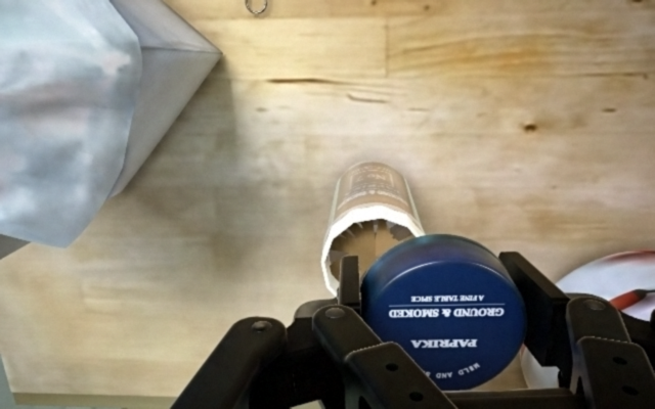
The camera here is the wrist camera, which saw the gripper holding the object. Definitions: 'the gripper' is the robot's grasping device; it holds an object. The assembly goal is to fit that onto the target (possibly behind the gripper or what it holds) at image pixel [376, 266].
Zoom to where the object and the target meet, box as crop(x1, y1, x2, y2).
crop(270, 99, 580, 409)
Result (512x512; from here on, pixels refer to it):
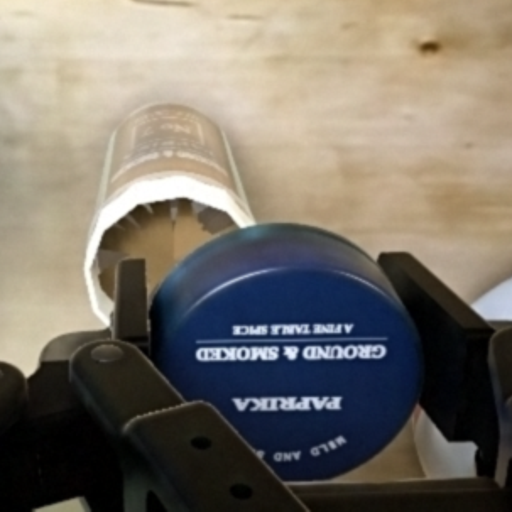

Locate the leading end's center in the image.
(270, 336)

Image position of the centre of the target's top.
(175, 277)

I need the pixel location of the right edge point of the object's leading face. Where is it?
(399, 313)

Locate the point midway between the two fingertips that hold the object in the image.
(259, 289)

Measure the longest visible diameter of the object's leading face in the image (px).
256

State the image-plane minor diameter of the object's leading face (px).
212

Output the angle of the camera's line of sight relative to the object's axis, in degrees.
36

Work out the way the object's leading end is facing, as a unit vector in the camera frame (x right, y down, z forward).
[0.02, -0.37, 0.93]

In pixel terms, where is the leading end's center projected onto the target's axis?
(181, 349)

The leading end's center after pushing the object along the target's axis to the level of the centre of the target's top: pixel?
(249, 265)

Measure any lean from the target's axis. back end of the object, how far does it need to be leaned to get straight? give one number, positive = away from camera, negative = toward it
-5°

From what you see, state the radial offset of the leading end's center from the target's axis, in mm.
18.5
